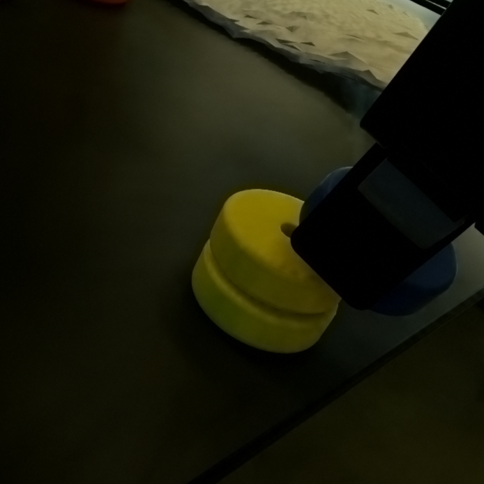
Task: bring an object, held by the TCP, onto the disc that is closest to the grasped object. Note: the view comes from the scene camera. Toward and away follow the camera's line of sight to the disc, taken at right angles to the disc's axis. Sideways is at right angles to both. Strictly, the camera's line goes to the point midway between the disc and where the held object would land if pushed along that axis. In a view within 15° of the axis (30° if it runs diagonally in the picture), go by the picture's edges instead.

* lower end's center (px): [362, 252]
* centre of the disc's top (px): [293, 231]
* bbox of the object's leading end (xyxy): [296, 193, 427, 319]
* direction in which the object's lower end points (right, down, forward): [-0.39, 0.60, 0.70]
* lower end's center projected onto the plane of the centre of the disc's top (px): [354, 265]

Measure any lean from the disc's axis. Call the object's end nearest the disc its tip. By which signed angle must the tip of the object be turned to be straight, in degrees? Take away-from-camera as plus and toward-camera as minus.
-7°

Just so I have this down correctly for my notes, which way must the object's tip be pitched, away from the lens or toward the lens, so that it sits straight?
Toward

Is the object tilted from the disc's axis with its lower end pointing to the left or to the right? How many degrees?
11 degrees left

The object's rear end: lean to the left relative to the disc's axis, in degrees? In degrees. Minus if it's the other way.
-11
